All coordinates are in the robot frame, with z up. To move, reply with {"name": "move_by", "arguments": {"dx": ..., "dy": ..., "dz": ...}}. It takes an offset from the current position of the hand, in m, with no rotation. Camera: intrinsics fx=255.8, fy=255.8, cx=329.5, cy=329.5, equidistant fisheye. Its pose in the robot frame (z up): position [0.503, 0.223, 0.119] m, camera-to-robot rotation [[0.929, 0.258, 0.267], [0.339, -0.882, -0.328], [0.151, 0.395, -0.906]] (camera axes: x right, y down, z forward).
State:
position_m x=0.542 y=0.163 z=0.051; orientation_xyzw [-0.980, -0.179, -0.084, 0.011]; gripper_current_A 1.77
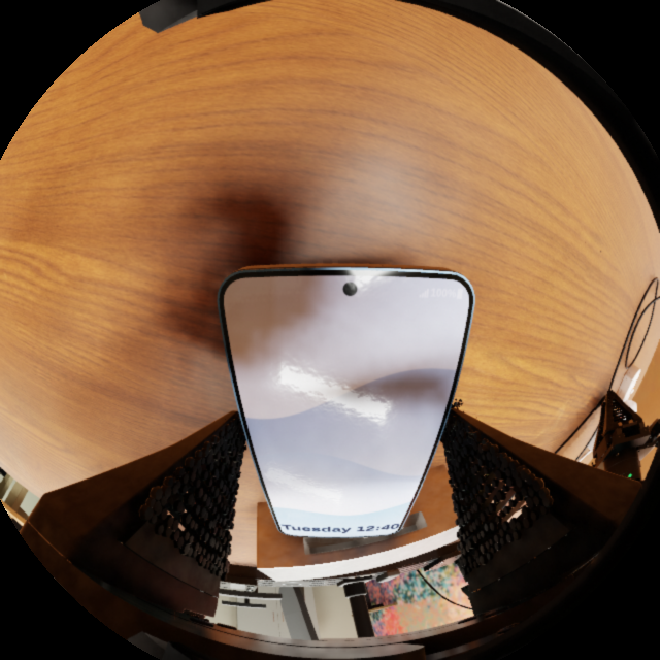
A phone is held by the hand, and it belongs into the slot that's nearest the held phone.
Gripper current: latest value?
1.77 A
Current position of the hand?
x=0.542 y=0.163 z=0.051
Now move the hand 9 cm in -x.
{"name": "move_by", "arguments": {"dx": -0.090, "dy": 0.000, "dz": 0.000}}
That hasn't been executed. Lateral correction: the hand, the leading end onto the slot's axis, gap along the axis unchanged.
{"name": "move_by", "arguments": {"dx": 0.015, "dy": 0.007, "dz": 0.004}}
